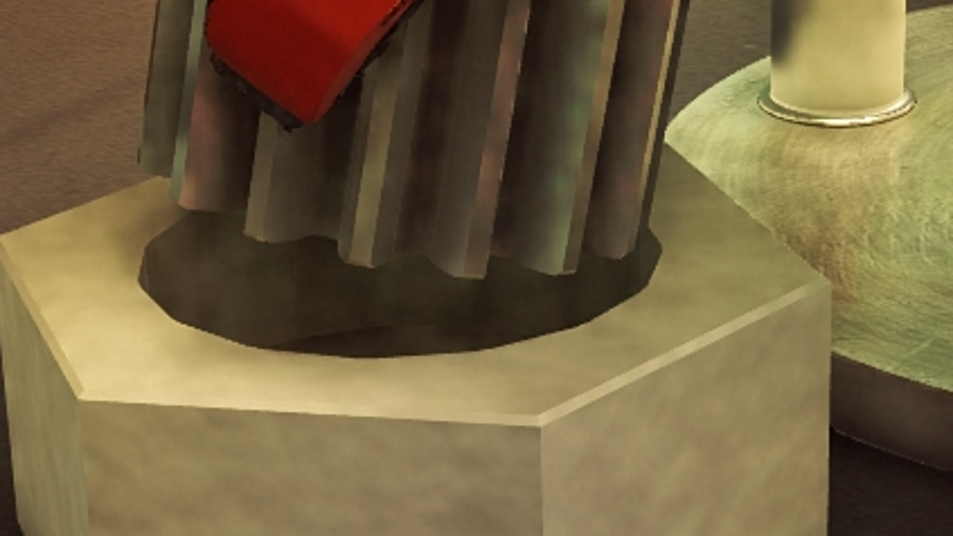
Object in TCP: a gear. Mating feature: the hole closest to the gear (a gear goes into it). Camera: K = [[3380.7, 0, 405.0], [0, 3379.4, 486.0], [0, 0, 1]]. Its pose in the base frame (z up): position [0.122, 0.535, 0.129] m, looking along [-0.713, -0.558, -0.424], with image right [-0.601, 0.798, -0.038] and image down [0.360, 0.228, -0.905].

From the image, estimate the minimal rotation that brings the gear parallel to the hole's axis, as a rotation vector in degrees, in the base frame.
[7, 9, 0]
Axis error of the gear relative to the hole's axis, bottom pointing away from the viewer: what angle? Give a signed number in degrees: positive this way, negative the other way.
-3
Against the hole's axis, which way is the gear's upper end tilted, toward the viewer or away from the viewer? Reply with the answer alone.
away
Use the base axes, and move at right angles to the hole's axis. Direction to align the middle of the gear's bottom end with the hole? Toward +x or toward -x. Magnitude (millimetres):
0 mm
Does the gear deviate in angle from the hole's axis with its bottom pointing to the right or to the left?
left
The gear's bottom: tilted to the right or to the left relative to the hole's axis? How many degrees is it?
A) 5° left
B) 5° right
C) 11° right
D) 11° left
D
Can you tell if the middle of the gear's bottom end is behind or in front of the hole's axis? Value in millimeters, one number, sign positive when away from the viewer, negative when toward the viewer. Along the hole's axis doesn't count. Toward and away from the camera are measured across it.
0
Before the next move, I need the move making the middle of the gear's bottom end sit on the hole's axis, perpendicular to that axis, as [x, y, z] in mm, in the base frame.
[-0.2, 0.3, 0.0]
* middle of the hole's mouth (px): (399, 255)
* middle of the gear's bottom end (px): (392, 189)
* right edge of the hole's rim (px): (661, 244)
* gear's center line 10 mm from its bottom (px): (410, 73)
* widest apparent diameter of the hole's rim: 523 px
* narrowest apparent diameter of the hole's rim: 189 px
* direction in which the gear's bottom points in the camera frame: [-0.15, 0.91, 0.38]
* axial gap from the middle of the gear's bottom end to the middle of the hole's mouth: 6 mm
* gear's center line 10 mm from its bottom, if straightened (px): (387, 73)
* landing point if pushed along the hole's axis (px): (395, 255)
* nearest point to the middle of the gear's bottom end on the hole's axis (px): (396, 189)
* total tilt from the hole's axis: 11°
